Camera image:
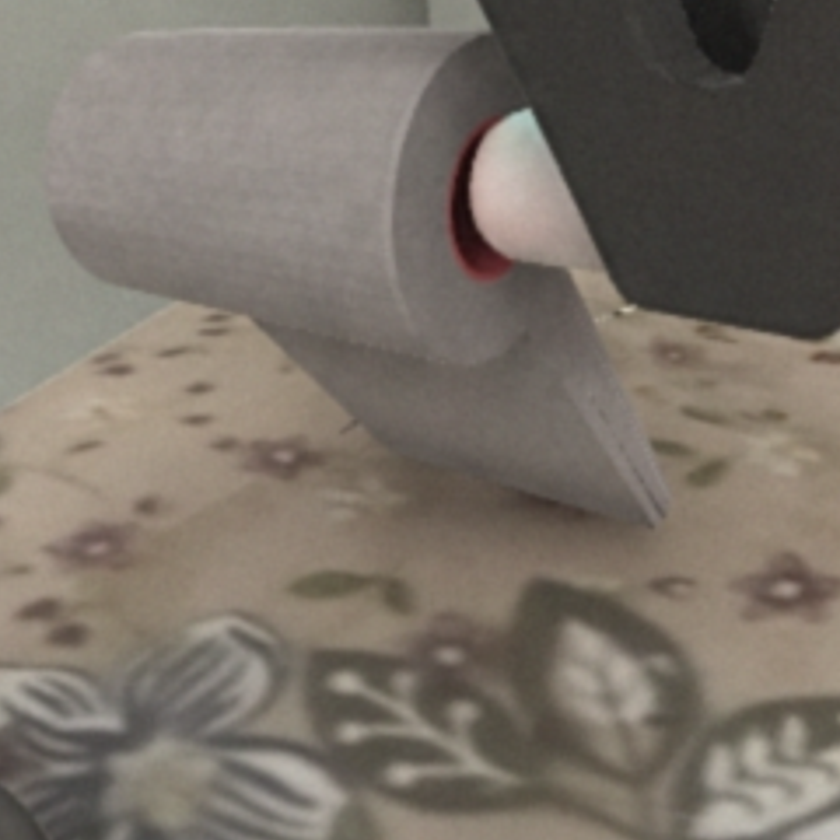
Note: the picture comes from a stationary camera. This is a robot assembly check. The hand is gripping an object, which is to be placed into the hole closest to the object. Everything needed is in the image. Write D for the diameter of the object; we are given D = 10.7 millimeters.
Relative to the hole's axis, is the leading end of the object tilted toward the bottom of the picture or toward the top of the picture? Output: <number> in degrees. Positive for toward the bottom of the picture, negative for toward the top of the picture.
0.5

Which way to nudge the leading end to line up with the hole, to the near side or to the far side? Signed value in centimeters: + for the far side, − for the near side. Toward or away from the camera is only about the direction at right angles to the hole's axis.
0.27

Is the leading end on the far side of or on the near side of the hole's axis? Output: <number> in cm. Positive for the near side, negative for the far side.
0.27
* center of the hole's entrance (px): (495,199)
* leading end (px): (506,182)
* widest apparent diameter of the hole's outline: 152 px
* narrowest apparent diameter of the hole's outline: 81 px
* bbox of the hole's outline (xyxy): [451, 123, 534, 274]
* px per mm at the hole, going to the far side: 7.0
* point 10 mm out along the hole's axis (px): (613,215)
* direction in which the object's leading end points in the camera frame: [-0.81, -0.18, 0.55]
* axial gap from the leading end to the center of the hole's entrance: 0.24 cm
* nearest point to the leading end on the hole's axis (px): (522,202)
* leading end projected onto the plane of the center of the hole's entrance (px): (478,179)
